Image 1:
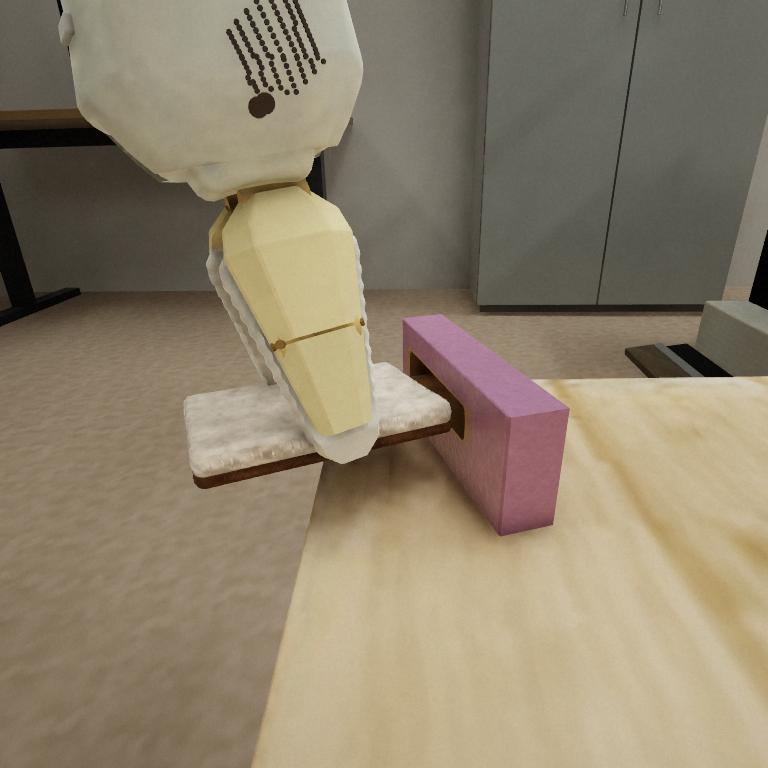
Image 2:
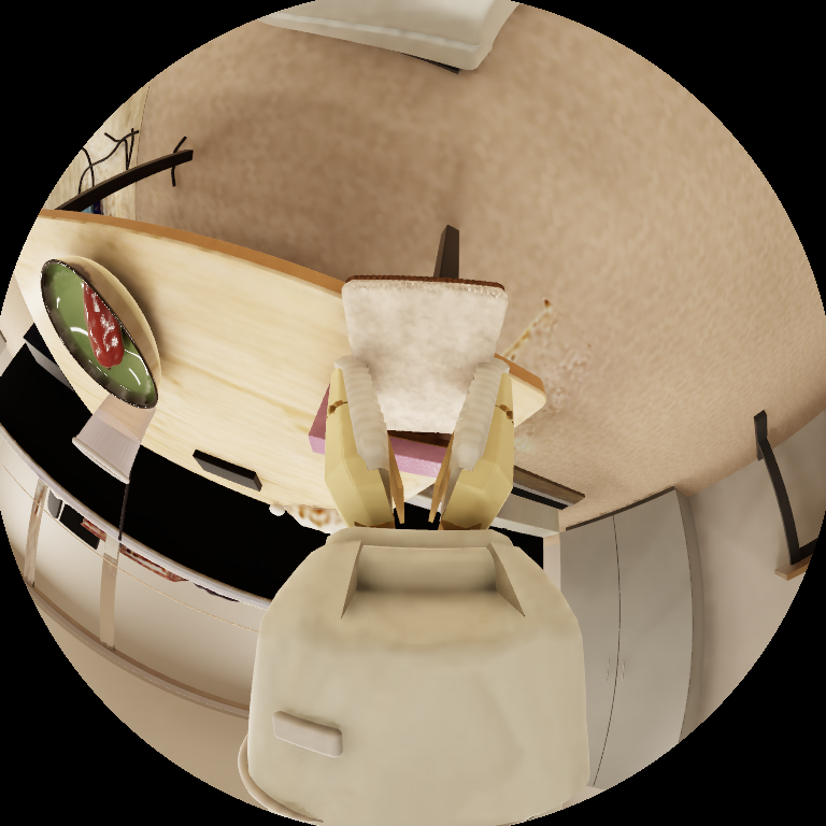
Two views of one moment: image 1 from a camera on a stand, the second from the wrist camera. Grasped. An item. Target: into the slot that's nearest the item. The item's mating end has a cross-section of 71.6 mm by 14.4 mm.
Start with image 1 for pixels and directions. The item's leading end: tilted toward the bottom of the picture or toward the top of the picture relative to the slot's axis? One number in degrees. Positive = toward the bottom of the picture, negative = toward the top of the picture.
-3
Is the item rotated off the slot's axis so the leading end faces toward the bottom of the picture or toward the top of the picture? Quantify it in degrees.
3 deg up
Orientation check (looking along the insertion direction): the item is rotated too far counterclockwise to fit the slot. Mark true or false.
True
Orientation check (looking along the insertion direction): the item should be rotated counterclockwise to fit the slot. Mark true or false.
False
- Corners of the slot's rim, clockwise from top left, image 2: (368, 411), (467, 431), (466, 451), (362, 430)
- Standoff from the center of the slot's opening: 8 mm
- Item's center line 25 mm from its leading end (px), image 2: (419, 401)
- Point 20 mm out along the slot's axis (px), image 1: (394, 395)
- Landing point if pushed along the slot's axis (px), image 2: (416, 431)
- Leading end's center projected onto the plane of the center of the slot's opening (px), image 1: (433, 390)
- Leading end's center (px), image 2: (418, 425)
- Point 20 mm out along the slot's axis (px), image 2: (421, 414)
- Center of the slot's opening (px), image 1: (433, 390)
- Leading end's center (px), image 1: (418, 392)
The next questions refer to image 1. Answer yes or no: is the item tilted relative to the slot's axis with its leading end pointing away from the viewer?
Yes
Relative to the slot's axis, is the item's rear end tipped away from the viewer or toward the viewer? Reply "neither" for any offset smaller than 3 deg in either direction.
Toward
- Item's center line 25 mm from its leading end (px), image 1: (370, 401)
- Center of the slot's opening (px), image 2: (416, 431)
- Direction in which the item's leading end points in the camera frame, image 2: [-0.01, 0.60, 0.80]
